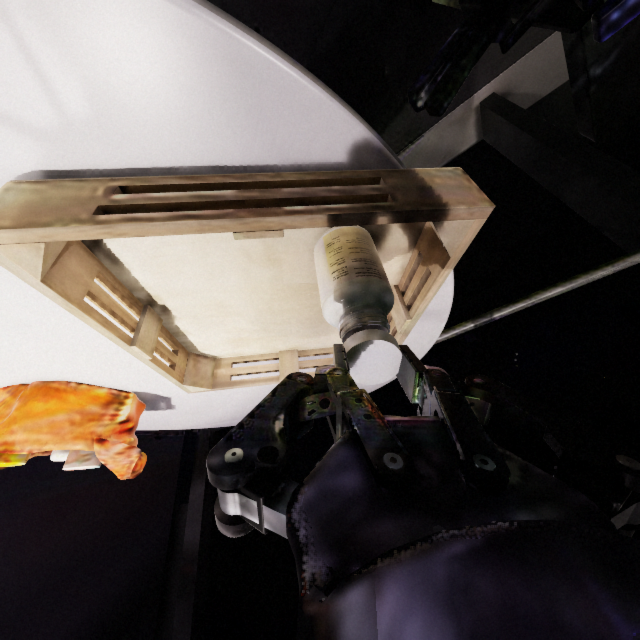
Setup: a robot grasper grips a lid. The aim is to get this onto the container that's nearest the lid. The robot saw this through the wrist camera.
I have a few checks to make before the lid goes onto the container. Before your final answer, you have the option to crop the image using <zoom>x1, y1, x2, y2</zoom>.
<zoom>330, 300, 430, 400</zoom>
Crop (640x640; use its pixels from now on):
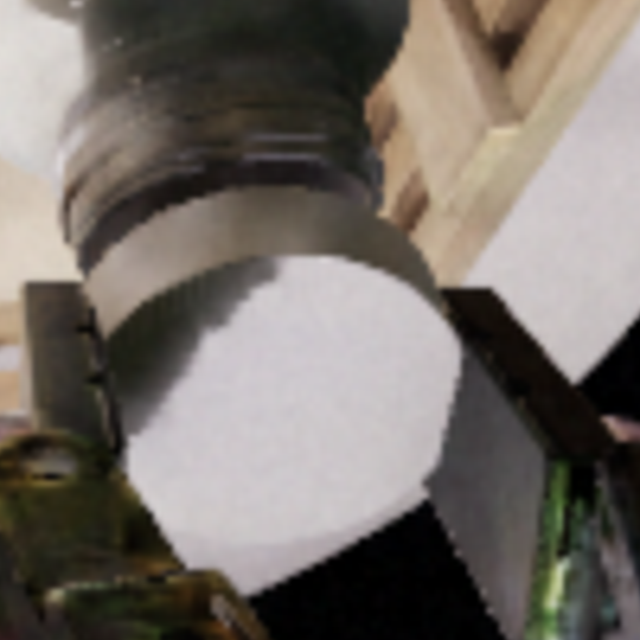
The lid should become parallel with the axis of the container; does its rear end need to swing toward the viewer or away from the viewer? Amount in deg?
26° away
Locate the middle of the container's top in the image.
(227, 235)
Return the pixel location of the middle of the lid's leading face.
(253, 338)
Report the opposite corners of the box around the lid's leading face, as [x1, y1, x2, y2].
[67, 184, 440, 474]
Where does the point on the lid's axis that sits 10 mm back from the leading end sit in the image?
(269, 401)
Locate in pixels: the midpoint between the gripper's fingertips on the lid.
(248, 366)
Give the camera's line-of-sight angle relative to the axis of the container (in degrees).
63
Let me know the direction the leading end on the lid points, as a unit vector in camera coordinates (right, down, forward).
[0.01, -0.53, 0.85]
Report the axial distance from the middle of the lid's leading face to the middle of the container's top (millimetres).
12.6
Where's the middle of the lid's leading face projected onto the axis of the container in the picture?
(253, 337)
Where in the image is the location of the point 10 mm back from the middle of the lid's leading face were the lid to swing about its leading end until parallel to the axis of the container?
(275, 425)
